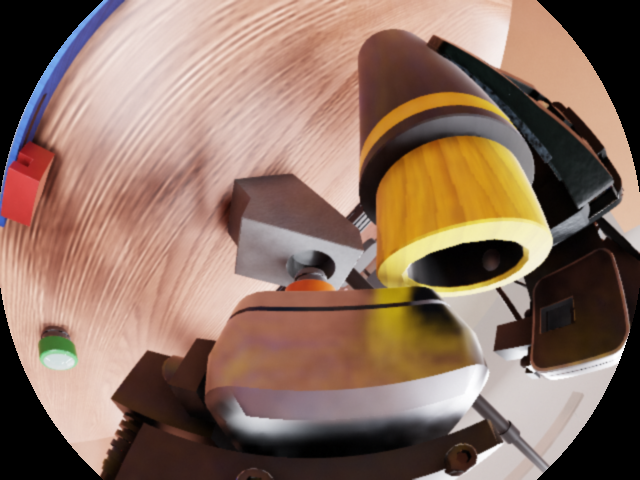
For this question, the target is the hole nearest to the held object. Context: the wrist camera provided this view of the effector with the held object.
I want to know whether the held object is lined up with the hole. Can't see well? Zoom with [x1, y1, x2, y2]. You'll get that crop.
[250, 210, 360, 320]
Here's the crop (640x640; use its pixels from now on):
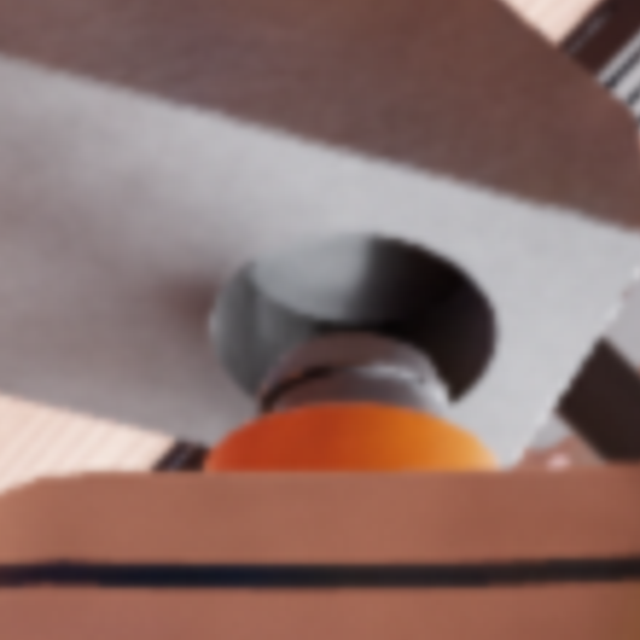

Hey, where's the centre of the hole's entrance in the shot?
(354, 339)

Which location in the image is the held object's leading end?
(353, 376)

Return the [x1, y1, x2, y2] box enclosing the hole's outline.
[211, 233, 496, 429]

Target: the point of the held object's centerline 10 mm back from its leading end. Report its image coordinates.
(352, 452)

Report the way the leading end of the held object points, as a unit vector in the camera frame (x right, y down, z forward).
[-0.01, -0.74, 0.67]

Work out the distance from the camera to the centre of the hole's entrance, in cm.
15.1 cm

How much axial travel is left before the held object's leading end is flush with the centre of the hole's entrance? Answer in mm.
6 mm

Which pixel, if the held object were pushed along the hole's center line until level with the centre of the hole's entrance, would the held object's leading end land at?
(355, 339)

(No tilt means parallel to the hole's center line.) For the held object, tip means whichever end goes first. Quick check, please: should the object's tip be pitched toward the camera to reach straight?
No

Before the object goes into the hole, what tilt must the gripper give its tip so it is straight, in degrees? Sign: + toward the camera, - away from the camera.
-8.4°

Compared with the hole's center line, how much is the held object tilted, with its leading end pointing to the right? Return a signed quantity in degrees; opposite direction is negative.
-0.9

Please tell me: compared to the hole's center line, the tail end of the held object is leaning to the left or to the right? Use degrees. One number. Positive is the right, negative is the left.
0.9

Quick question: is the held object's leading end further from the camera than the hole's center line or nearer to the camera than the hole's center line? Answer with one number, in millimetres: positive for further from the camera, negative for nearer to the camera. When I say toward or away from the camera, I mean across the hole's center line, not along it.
0
